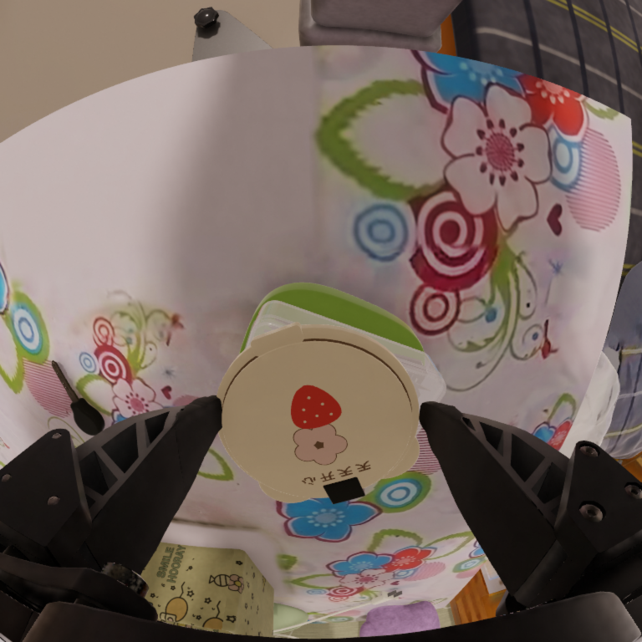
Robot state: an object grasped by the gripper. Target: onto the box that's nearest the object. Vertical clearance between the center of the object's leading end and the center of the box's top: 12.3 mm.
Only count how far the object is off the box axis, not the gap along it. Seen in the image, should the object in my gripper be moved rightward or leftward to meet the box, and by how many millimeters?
Rightward, 7 mm
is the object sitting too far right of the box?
no
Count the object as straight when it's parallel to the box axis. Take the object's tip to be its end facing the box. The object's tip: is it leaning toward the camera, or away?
away
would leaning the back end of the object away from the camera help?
yes
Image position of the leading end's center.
(320, 426)
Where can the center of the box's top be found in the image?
(336, 407)
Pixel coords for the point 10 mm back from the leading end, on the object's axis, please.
(320, 442)
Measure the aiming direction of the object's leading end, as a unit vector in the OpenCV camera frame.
[-0.01, -0.29, 0.96]
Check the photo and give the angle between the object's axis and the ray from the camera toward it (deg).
36 deg
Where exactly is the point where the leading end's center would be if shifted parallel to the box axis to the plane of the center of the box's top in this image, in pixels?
(319, 407)
